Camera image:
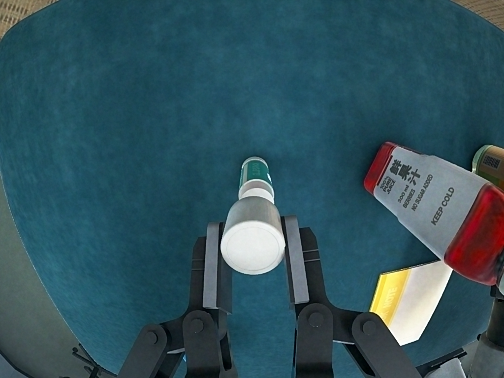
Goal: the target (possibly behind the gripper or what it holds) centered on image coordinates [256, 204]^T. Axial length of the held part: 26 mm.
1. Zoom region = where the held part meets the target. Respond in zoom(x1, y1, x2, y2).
zoom(180, 140, 310, 270)
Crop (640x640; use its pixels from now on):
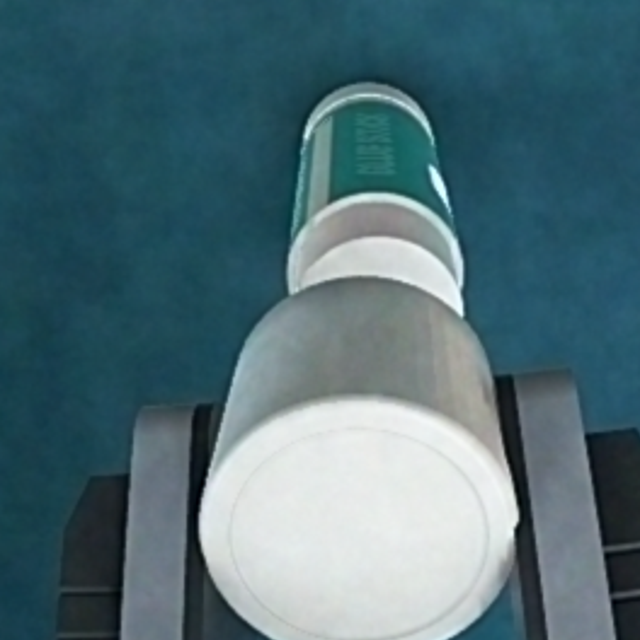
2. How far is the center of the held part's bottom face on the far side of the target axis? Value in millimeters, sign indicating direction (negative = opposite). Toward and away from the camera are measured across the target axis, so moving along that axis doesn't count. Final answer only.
-7.7
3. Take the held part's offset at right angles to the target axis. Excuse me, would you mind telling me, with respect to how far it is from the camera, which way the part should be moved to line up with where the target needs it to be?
Farther from the camera
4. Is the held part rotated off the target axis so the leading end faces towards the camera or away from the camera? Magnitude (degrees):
Away, 1 degree
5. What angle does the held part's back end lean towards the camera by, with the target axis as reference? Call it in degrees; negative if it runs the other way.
1
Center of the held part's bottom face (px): [363, 395]
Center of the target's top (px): [377, 317]
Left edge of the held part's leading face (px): [234, 397]
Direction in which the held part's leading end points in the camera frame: [0.02, -0.32, 0.95]
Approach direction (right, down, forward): [0.00, -0.34, 0.94]
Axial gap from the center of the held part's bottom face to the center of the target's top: 36.5 mm
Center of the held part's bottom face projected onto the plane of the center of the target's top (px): [361, 261]
